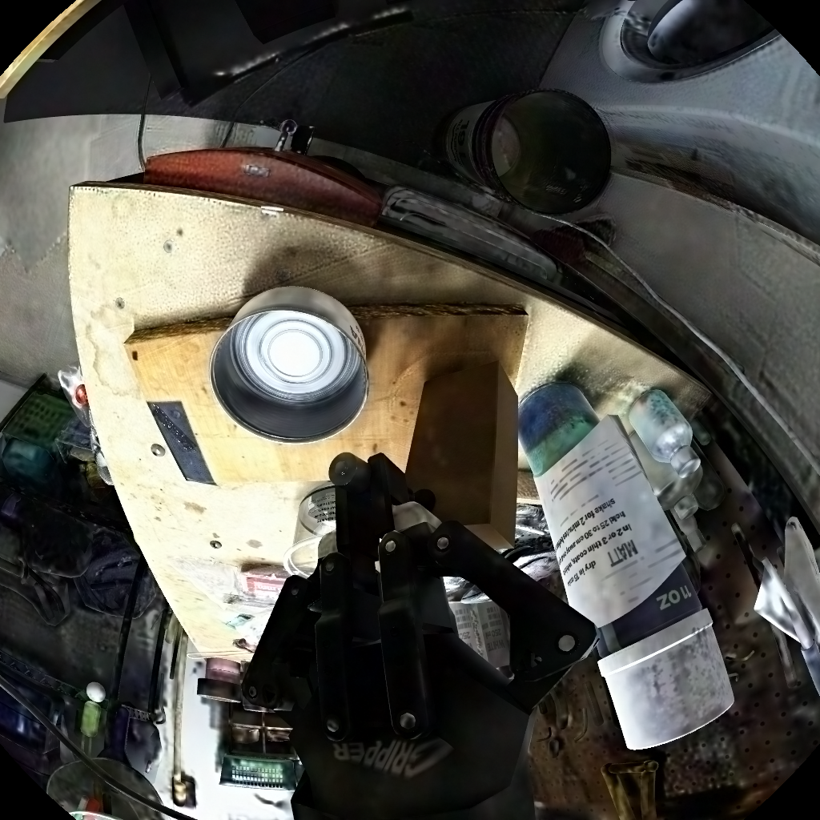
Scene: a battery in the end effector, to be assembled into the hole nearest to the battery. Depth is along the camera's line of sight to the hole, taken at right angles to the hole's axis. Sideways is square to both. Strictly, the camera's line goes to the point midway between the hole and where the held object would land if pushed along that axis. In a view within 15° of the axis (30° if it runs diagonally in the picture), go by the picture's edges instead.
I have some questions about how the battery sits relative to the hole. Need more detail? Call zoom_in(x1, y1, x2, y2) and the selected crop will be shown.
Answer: zoom_in(310, 400, 460, 550)
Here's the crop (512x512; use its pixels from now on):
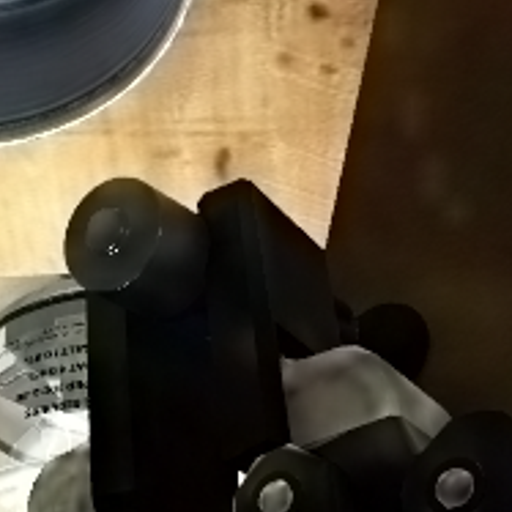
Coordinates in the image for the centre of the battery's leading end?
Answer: (316, 340)
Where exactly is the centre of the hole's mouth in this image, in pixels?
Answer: (378, 353)
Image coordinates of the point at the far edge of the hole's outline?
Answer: (345, 327)
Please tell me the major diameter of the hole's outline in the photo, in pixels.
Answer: 115
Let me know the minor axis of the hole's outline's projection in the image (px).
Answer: 86
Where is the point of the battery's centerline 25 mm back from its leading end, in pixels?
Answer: (223, 292)
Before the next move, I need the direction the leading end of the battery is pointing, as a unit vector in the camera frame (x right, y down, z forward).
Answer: [0.46, 0.44, 0.77]
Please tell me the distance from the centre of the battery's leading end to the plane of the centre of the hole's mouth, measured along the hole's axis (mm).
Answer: 5.3
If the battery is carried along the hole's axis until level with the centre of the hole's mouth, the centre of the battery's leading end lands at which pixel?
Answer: (336, 356)
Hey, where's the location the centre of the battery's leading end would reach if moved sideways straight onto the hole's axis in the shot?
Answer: (359, 337)
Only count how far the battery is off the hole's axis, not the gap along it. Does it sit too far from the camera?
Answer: Yes.
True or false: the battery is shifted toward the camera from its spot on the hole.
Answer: False
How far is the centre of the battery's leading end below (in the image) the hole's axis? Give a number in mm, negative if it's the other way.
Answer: 4.1
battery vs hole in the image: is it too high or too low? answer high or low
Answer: low
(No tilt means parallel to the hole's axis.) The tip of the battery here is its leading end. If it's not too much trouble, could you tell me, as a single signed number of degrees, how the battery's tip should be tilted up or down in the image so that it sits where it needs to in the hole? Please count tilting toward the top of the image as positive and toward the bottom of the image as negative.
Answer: -6°
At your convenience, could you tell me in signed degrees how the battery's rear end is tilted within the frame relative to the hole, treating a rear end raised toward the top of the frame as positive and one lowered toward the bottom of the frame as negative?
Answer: -6°
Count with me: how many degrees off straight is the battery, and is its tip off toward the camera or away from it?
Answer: 12 degrees, away from the camera.
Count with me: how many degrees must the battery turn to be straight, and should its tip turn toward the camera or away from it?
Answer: 12 degrees, toward the camera.
